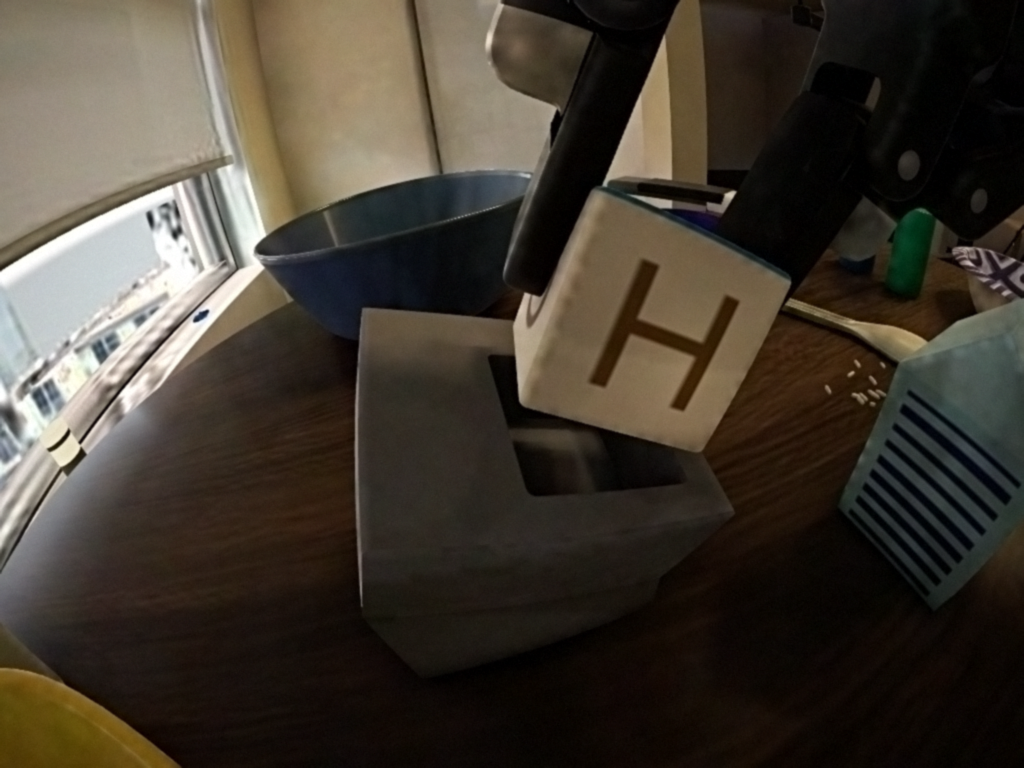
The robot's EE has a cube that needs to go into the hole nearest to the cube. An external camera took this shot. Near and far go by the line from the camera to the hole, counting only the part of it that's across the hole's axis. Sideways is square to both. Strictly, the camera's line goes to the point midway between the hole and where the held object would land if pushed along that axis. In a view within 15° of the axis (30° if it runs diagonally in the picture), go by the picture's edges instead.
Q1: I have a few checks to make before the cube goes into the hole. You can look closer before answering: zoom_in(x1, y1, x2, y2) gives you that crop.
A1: zoom_in(320, 160, 810, 650)
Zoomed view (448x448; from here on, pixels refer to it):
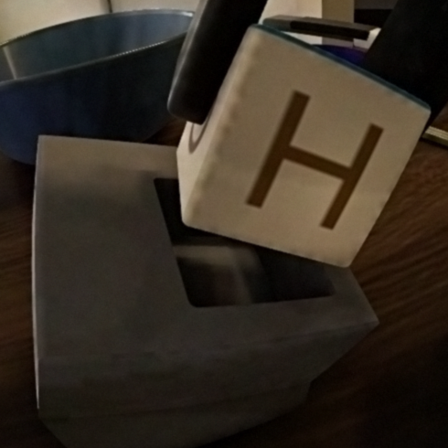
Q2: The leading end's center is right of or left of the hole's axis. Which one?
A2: left
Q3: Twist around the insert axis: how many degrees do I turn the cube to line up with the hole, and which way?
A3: 16°, counterclockwise
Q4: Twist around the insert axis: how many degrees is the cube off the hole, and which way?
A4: 16°, clockwise
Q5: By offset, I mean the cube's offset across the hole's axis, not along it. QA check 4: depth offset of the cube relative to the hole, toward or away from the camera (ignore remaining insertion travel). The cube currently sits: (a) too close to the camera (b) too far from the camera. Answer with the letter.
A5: a
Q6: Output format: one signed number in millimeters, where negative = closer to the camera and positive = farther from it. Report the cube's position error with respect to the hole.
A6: -1
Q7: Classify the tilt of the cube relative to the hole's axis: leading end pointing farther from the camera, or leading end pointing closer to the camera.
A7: closer
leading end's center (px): (253, 206)
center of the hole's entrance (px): (244, 235)
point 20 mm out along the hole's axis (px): (287, 157)
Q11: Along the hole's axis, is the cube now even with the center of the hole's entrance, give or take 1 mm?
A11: no
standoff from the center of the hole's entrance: 0.8 cm
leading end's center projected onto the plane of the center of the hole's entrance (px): (237, 235)
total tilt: 14°
